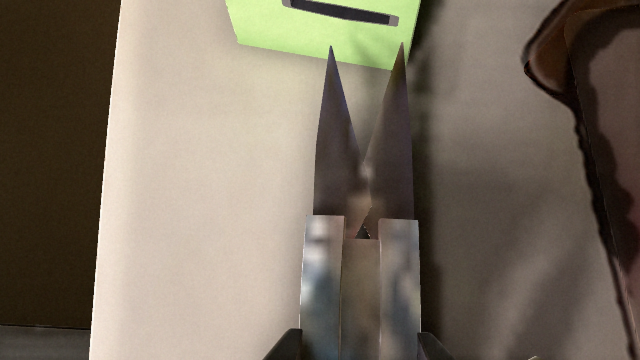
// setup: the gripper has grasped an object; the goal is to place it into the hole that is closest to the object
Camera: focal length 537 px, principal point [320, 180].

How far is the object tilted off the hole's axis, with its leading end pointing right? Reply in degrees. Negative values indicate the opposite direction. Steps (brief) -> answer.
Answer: Leading end at [366, 43]
50 mm back along its center line: [362, 261]
If it were straight, that would be at [319, 252]
The difference has a component of 46.8 px right
At about 4.84 px/mm, that's 46.8 / 4.84 = 9.7 mm
Its tail end leans asin(9.7 / 50) = 11° that way, so its leading end points left
Answer: -11
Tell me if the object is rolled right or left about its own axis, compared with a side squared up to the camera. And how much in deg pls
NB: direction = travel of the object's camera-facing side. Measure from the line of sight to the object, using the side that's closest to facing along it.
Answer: Right, 1°
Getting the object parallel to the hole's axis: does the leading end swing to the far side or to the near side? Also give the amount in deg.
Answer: Far side, 7°
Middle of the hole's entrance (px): [339, 12]
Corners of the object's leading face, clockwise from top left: [329, 41], [403, 41], [403, 44], [329, 44]
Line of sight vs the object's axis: 64°
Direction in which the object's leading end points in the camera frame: [0.03, -0.98, 0.20]
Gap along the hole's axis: 7.1 mm
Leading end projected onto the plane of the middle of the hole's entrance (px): [372, 17]
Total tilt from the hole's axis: 13°
